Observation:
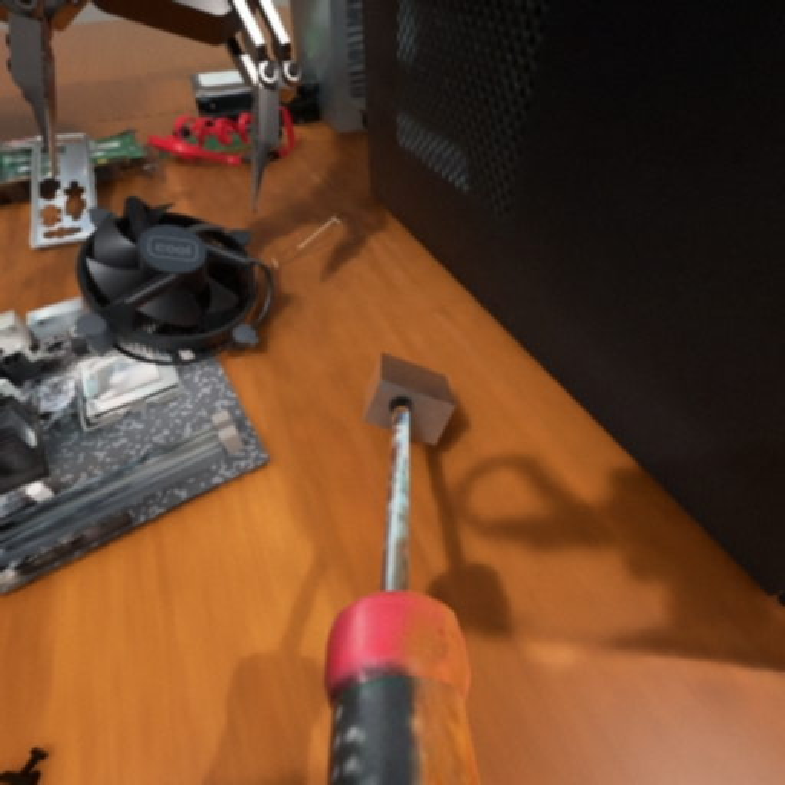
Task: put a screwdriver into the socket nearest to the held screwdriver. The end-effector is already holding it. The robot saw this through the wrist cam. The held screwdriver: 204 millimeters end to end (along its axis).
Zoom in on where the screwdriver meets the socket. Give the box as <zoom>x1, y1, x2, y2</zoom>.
<zoom>330, 330, 490, 490</zoom>
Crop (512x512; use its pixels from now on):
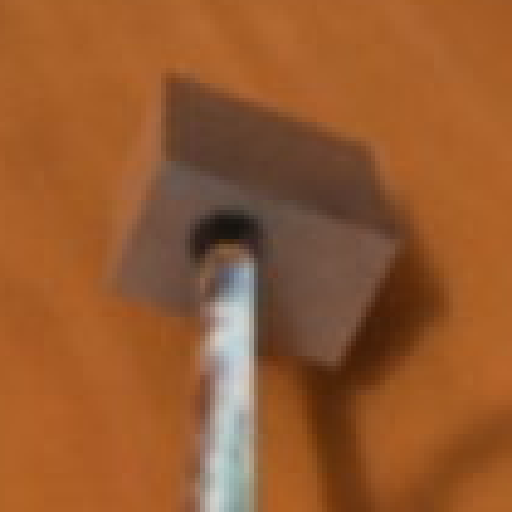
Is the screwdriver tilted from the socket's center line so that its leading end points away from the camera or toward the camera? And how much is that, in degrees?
5° toward
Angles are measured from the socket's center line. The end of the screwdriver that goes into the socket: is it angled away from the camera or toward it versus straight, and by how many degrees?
Toward the camera, 5°
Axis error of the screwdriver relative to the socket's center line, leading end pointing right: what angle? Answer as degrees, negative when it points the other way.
1
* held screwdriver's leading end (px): [227, 258]
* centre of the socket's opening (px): [228, 244]
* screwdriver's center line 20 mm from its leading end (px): [232, 347]
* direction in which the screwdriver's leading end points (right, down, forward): [-0.01, -0.49, 0.87]
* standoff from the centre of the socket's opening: 4 mm
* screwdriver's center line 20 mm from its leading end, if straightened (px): [234, 335]
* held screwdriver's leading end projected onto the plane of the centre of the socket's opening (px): [226, 246]
